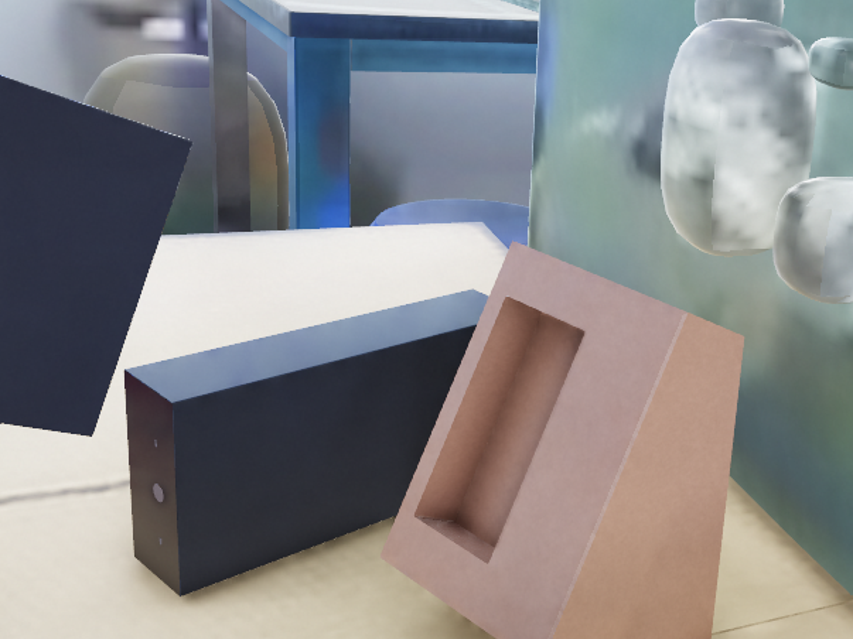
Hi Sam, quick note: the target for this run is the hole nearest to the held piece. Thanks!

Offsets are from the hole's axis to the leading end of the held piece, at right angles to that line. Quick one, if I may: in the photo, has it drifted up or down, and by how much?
Up, 14.0 mm
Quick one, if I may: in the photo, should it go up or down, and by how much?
Down, 14.0 mm
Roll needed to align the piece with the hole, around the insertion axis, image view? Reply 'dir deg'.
cw 3.4
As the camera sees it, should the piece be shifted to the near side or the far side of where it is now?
the near side
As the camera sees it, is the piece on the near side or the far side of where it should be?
the far side
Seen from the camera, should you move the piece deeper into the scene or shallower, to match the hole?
Shallower
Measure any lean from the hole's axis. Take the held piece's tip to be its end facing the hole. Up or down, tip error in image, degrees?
Up 1.8°
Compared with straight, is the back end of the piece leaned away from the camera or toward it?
Away from the camera
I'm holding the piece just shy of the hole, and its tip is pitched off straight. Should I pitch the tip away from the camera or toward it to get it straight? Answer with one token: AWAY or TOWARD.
AWAY
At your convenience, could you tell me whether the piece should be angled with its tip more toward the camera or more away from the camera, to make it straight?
Away
